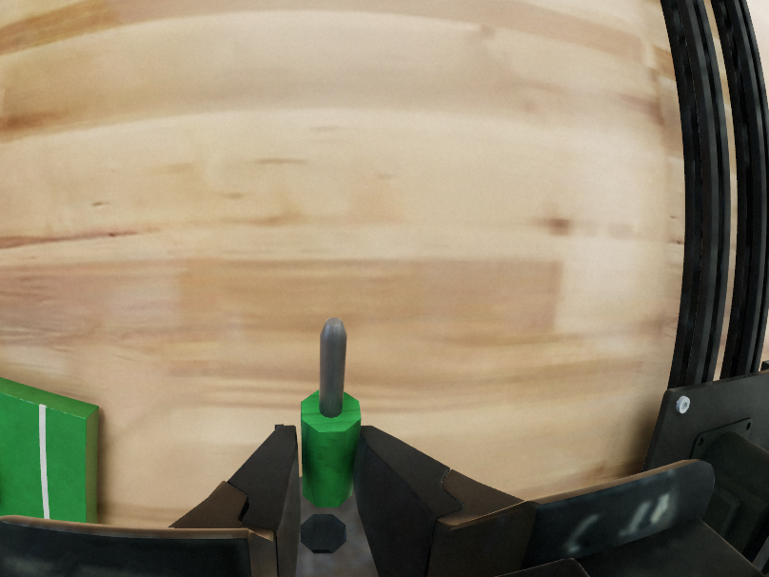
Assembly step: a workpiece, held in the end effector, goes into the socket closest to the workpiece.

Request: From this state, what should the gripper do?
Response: It's lined up and straight, so guide it straight in.
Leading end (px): [327, 487]
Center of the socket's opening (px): [323, 533]
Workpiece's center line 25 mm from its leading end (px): [330, 426]
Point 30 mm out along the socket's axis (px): [326, 484]
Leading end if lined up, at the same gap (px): [325, 486]
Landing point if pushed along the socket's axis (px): [324, 533]
